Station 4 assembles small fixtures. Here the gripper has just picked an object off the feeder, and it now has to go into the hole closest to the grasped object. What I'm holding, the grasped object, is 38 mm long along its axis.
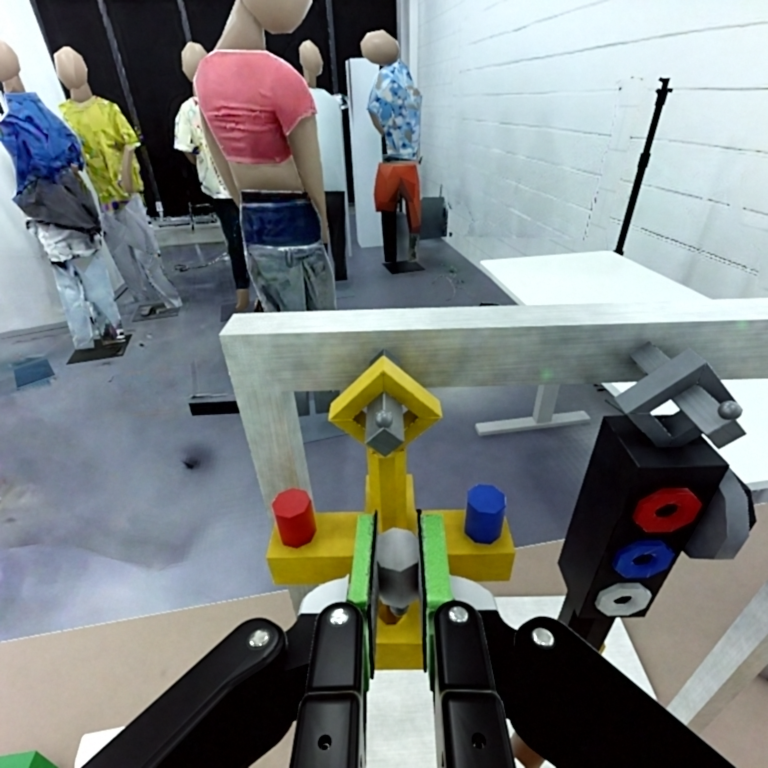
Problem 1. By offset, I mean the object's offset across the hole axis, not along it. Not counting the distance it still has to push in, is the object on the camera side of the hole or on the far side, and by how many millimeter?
On the camera side, 2.7 mm.

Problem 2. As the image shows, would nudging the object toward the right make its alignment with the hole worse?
Yes

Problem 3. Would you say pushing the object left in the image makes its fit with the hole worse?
No
